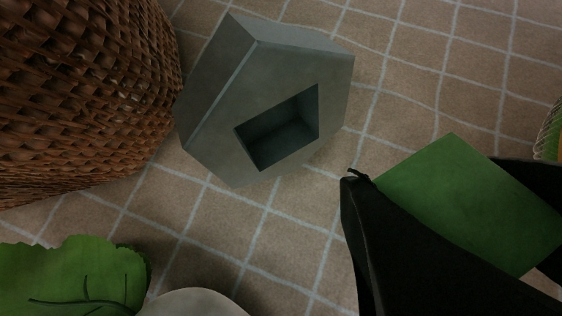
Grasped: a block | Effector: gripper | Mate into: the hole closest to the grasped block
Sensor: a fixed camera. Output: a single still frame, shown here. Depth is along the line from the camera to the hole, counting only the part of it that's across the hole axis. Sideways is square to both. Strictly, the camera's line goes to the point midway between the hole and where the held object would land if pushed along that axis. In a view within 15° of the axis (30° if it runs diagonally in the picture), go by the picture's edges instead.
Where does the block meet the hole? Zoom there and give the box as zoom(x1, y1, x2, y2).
zoom(180, 0, 480, 300)
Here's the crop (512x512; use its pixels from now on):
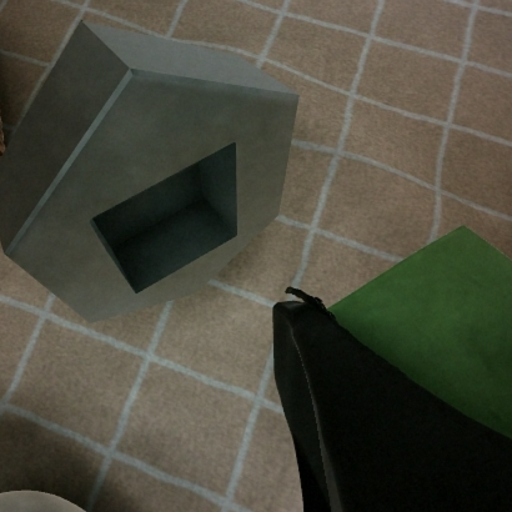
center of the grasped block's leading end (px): (351, 300)
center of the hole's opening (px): (177, 230)
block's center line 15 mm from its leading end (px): (406, 359)
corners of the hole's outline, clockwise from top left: (86, 221), (236, 140), (237, 235), (135, 294)
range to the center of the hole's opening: 8.2 cm
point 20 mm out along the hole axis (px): (219, 287)
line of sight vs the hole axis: 54°
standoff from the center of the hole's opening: 36.4 mm
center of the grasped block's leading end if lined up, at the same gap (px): (263, 349)
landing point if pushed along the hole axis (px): (253, 201)
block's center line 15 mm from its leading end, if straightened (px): (408, 358)
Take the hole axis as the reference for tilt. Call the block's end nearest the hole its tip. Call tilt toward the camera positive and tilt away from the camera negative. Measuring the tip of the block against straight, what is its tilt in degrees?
+3°
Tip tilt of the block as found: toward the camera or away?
As found, the tip is tilted 3° toward the camera.
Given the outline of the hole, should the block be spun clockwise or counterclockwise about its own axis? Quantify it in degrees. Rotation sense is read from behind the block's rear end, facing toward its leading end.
3° counterclockwise
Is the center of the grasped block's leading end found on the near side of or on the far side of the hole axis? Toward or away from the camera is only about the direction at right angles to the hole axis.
far side
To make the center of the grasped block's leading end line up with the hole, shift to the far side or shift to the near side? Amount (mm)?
14.0 mm to the near side
